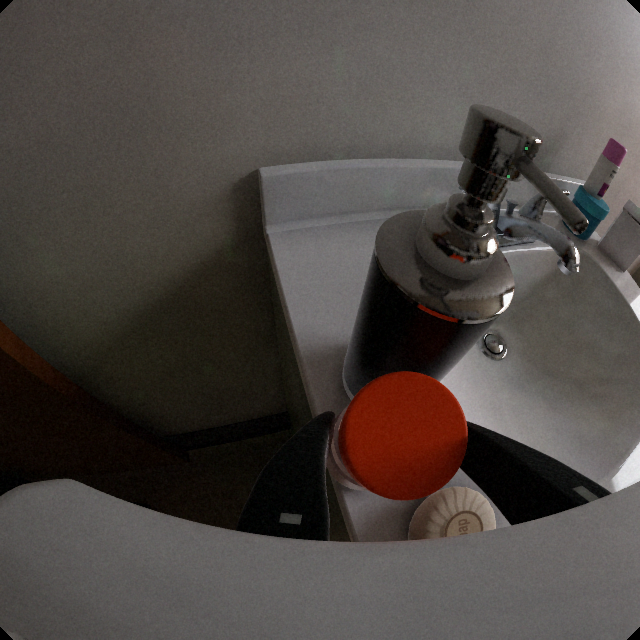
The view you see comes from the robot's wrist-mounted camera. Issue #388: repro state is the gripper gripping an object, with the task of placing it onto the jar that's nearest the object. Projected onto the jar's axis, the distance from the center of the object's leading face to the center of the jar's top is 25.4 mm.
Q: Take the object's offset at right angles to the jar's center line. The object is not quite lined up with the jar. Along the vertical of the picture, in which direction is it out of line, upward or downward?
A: Downward
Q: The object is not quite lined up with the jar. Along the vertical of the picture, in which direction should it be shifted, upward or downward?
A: Upward
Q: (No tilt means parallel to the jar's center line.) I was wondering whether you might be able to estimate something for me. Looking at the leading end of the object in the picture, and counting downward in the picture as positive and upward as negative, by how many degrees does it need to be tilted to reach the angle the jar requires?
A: +7°
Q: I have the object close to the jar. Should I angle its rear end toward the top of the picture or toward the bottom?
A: Top
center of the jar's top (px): [380, 437]
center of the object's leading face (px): [398, 438]
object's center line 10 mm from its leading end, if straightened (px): [404, 433]
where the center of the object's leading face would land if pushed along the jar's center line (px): [384, 448]
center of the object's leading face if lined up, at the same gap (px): [392, 425]
